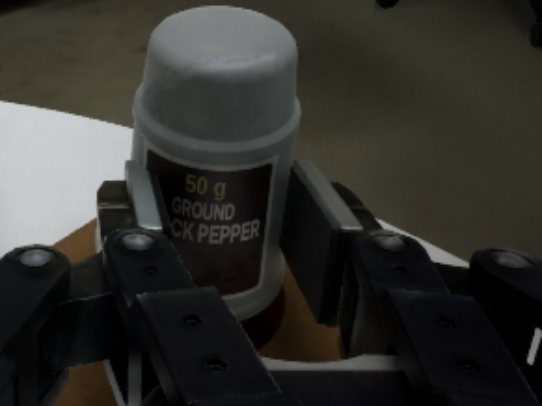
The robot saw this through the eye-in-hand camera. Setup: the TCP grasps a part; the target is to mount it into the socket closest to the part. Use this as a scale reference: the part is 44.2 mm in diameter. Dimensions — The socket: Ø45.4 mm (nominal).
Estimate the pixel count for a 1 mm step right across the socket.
3.8
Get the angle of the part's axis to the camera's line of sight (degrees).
45 deg
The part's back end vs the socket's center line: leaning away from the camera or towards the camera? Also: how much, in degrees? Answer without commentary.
away, 1 deg
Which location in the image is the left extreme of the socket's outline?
[113, 294]
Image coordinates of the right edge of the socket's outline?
[284, 294]
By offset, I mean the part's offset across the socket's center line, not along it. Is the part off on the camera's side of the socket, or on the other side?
the other side
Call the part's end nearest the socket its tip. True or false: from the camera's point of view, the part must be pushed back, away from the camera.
False
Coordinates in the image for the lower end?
[199, 262]
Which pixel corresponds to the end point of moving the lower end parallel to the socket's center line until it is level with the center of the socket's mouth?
[199, 274]
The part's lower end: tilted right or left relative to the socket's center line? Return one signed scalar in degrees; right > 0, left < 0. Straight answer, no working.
-6
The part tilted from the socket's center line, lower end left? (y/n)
yes
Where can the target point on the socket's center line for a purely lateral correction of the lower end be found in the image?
[196, 282]
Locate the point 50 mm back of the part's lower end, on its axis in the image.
[215, 108]
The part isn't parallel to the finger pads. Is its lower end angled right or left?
right
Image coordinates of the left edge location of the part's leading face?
[118, 257]
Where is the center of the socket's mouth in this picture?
[197, 294]
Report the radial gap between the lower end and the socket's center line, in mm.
7.0 mm
